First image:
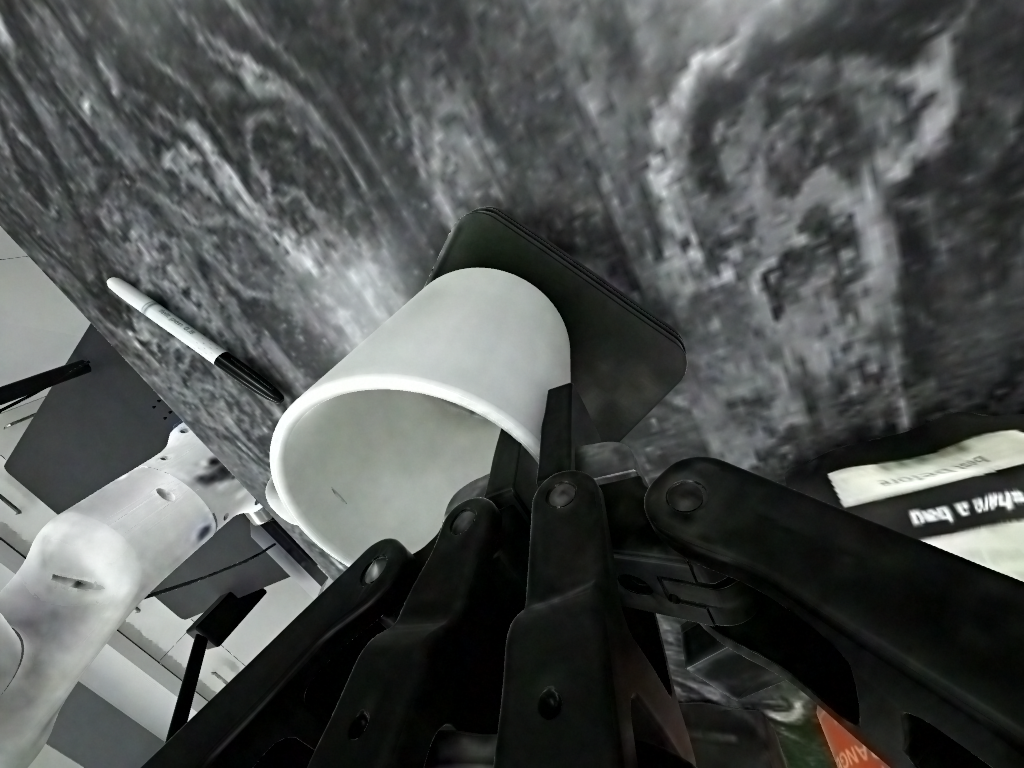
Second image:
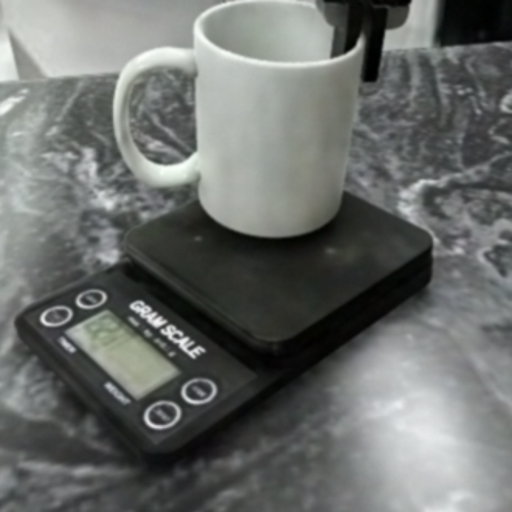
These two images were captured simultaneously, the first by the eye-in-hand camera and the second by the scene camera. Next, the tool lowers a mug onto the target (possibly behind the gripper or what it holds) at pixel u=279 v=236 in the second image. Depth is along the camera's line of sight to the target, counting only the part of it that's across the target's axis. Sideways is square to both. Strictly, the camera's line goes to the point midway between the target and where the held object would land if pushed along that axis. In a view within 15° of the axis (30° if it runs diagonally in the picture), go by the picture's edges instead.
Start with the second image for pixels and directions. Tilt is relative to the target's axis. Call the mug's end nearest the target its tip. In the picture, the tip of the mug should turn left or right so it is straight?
right
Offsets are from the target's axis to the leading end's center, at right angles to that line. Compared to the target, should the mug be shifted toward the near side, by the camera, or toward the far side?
Toward the near side, 24.5 mm.
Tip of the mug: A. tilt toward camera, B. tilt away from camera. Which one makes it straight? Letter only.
A
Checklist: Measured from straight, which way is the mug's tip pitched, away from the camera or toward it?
The tip is pitched 5° away from the camera.
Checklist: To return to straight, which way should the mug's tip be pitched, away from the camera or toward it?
The tip should be pitched 5° toward the camera.
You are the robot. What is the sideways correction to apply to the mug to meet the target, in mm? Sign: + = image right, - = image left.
+4.6 mm
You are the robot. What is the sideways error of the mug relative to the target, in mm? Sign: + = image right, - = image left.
-4.6 mm
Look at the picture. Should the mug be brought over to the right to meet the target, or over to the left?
right
